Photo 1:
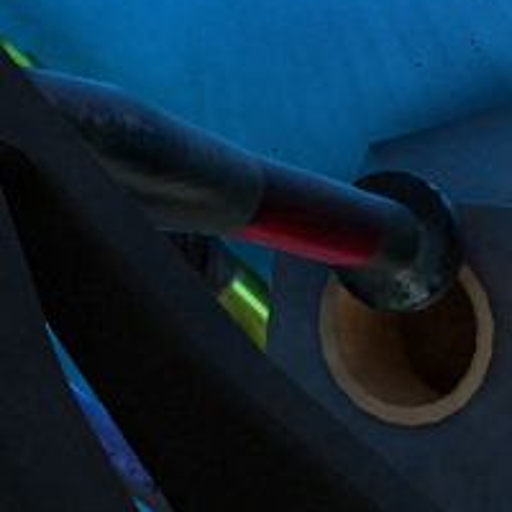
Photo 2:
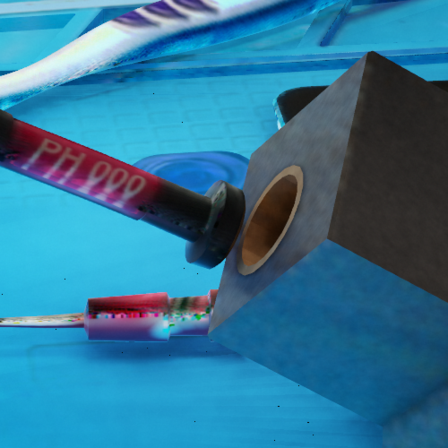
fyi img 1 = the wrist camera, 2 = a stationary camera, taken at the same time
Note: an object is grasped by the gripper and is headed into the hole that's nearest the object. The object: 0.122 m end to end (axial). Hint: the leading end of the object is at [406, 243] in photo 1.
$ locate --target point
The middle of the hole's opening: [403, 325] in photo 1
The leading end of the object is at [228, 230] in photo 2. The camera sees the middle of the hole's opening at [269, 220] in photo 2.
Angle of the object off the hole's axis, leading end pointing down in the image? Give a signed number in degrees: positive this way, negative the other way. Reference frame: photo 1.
+4
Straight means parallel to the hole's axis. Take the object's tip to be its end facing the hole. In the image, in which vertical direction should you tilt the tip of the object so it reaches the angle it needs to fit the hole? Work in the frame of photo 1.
Up
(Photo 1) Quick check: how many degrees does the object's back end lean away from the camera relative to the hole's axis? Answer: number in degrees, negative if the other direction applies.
+3
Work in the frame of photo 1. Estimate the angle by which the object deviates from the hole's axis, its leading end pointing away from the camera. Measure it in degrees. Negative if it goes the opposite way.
-3
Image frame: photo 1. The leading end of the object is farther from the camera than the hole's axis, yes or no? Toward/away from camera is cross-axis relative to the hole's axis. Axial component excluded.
no
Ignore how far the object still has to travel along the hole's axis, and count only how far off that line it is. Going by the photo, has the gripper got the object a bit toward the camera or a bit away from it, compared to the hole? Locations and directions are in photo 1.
A bit toward the camera, 1.3 mm.
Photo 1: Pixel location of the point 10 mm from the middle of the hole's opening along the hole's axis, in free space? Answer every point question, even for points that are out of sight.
[370, 325]
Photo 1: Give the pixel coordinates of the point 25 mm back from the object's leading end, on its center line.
[303, 214]
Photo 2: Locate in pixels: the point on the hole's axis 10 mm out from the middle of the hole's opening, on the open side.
[217, 192]
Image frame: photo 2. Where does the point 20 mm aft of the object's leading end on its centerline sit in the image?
[121, 186]
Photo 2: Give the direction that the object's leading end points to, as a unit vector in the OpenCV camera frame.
[0.88, 0.36, 0.30]
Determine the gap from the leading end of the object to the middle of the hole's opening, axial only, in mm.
2.9
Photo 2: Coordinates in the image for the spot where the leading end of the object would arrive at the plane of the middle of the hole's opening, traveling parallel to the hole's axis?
[243, 238]
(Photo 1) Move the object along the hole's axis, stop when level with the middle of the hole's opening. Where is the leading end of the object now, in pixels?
[415, 245]
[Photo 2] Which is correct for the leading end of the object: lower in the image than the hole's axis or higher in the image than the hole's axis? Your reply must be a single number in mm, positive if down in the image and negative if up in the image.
+4.7
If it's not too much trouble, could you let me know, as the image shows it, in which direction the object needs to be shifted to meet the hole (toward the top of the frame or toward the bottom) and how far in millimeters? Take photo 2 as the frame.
Toward the top of the frame, 4.7 mm
